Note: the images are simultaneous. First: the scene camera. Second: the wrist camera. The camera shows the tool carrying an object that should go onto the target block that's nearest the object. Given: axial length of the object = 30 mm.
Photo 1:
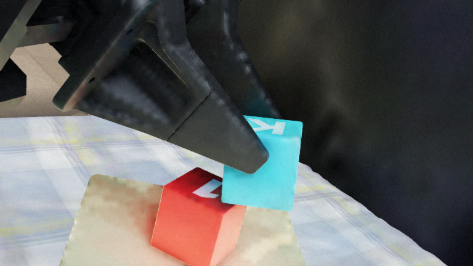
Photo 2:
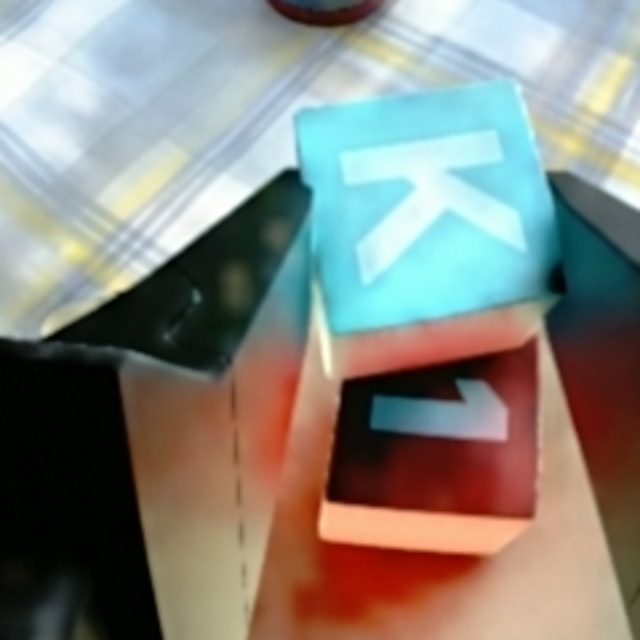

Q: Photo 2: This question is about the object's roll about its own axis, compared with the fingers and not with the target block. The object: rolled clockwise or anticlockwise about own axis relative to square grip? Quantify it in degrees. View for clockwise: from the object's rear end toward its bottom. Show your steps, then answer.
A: Across its bottom, its midline runs from [312, 287] to [501, 256]
Square in the fingers, that would run from [311, 270] to [503, 272]
So it's rolled about 10° anticlockwise
Answer: anticlockwise, 10°
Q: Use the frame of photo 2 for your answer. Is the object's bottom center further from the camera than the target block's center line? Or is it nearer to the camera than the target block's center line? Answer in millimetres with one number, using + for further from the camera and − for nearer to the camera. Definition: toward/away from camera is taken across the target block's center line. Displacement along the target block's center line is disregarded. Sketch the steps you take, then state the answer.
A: Photo 2: bottom at [408, 272], target block at [439, 416]
Photo 1: bottom at [260, 194], target block at [209, 188]
Let g be the gap along the axis, d the offset away from photo 2's camera, and s the offset to the right in photo 2
s ≈ -10.4 mm
In photo 2 it looks 18.2 mm out along the axis: 0.34 g + 0.93 d + 0.11 s = 18.2
In photo 1 it looks 2.8 mm out along the axis: 0.89 g - 0.25 d - 0.38 s = 2.8
Solving: g = 4.1 mm, d = 19.3 mm
Answer: 19.3
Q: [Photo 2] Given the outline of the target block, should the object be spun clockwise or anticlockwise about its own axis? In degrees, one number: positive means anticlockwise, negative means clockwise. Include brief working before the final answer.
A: Across its bottom, its midline runs from [312, 287] to [501, 256]
Matched to the target block, that would run from [312, 261] to [503, 281]
So it's rolled about 16° anticlockwise
Answer: -16
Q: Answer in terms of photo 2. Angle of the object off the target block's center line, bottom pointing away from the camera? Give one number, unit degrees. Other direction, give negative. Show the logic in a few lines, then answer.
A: If it were straight, the object would be seen about 28° from end-on
It's seen about 18° from end-on
Its rear end leans 28 - 18 = 10° nearer to the camera, so its bottom points further from the camera
Answer: 10
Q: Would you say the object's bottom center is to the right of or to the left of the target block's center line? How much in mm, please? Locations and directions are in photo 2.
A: left, 10.4 mm
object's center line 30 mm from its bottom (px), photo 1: [266, 127]
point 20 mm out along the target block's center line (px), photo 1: [219, 146]
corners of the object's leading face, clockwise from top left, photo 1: [232, 178], [295, 186], [292, 212], [220, 203]
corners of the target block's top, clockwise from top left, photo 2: [347, 314], [542, 331], [539, 520], [321, 504]
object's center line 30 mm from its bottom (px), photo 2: [430, 198]
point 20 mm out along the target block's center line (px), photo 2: [461, 365]
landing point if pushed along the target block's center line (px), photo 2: [405, 284]
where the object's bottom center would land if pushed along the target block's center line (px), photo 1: [257, 202]
